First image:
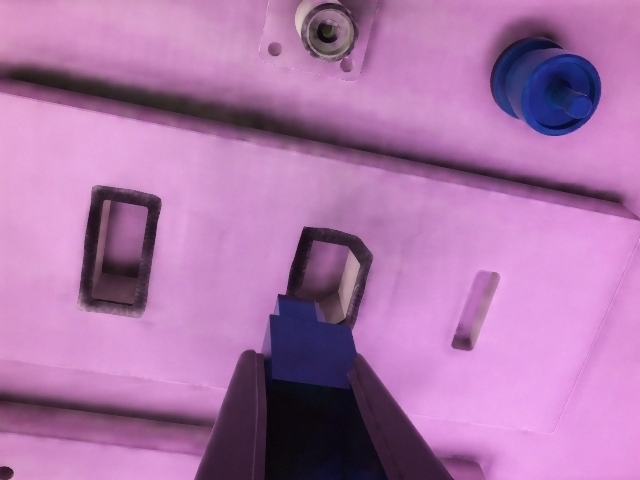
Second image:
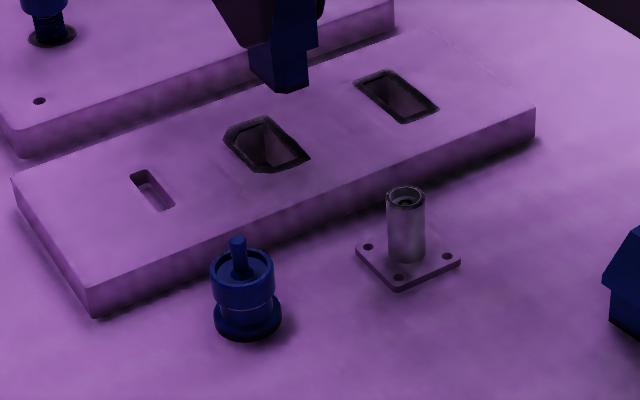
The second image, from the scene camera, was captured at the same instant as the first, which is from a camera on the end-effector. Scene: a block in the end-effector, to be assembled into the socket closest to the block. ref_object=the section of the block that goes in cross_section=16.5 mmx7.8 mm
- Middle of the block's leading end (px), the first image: (291, 342)
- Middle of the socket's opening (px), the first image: (327, 289)
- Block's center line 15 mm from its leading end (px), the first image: (297, 398)
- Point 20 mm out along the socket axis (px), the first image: (341, 349)
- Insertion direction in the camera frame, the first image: [-0.10, -0.41, 0.91]
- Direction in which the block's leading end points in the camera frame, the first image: [-0.09, -0.41, 0.91]
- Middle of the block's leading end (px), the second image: (277, 75)
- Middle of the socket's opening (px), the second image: (262, 146)
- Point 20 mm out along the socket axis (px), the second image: (253, 74)
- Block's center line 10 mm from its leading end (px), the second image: (273, 38)
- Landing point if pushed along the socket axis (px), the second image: (282, 131)
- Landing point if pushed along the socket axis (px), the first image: (286, 295)
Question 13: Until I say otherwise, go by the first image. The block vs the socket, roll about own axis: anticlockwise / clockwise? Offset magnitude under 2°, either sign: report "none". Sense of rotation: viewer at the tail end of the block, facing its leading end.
none
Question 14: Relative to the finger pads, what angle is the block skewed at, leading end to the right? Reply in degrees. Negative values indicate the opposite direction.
0
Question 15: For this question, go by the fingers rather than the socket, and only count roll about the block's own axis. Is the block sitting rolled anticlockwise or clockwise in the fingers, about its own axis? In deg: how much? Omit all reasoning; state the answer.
9° clockwise
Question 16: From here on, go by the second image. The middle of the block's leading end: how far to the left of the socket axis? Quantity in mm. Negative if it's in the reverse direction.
-5
